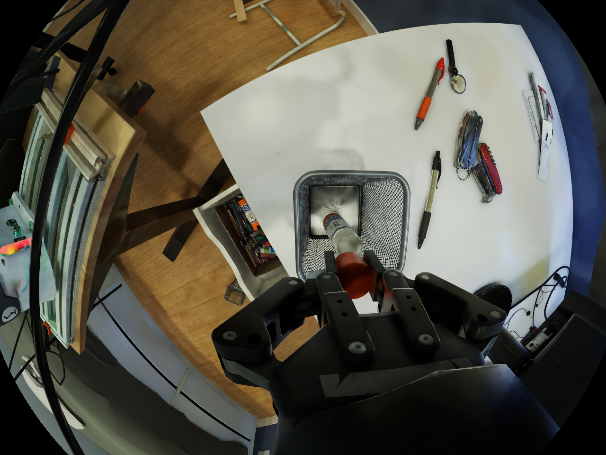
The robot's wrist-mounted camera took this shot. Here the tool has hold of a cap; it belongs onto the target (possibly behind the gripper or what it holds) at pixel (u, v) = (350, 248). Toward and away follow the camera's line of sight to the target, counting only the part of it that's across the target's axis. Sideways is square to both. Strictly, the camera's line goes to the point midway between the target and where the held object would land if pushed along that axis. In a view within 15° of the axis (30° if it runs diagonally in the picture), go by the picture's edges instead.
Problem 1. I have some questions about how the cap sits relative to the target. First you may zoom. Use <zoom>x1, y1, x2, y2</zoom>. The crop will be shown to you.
<zoom>290, 200, 390, 300</zoom>
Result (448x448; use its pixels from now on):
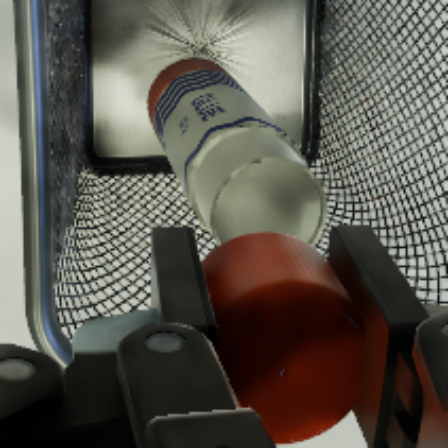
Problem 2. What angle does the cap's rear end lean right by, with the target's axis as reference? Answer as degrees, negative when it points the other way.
-1
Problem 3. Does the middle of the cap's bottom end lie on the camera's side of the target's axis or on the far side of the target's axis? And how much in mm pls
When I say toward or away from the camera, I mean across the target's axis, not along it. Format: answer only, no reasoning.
far side, 1.5 mm
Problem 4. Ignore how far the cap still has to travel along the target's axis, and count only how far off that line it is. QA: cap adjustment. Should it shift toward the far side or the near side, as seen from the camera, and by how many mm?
Near side, 1.5 mm
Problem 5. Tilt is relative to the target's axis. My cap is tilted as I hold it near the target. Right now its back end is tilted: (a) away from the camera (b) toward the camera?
b
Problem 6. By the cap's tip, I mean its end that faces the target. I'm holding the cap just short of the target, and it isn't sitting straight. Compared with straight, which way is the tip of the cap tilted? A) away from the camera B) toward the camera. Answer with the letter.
A
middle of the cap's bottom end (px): (260, 307)
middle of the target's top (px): (269, 215)
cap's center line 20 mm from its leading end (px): (281, 356)
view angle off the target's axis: 23 degrees
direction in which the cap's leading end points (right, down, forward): [0.03, -0.20, 0.98]
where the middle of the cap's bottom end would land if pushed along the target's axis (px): (229, 247)
